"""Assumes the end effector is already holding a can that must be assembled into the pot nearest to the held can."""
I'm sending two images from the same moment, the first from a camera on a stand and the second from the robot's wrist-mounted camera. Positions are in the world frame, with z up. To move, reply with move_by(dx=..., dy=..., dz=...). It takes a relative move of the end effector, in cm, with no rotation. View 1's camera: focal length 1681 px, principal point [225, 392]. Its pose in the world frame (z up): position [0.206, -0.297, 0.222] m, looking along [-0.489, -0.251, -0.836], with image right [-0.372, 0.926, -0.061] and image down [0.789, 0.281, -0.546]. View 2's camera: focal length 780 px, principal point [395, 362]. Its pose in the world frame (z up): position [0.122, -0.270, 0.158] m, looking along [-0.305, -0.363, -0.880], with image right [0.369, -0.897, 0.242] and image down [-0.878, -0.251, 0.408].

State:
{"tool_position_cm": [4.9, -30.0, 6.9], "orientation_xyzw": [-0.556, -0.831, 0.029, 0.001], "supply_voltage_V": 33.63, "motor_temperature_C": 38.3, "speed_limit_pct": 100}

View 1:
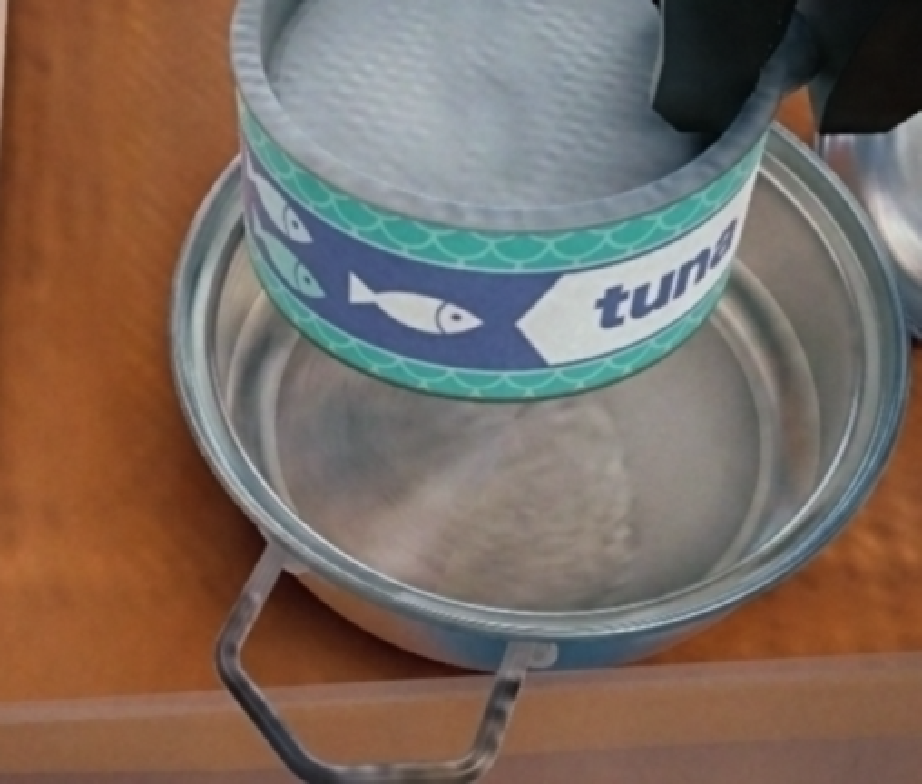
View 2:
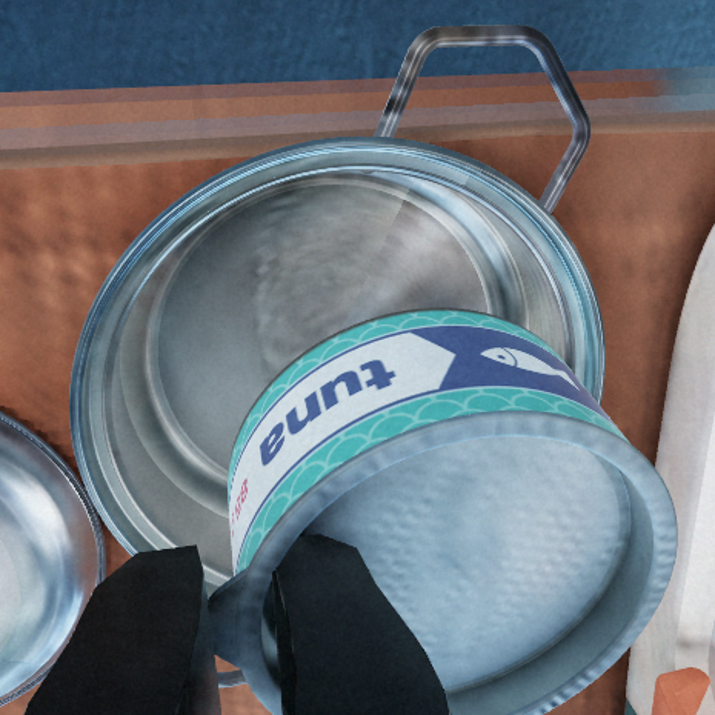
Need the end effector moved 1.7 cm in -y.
move_by(dx=0.0, dy=-1.7, dz=0.0)
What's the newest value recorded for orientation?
[-0.556, -0.831, 0.029, 0.001]
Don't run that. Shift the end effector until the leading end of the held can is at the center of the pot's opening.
move_by(dx=0.2, dy=0.8, dz=-1.3)
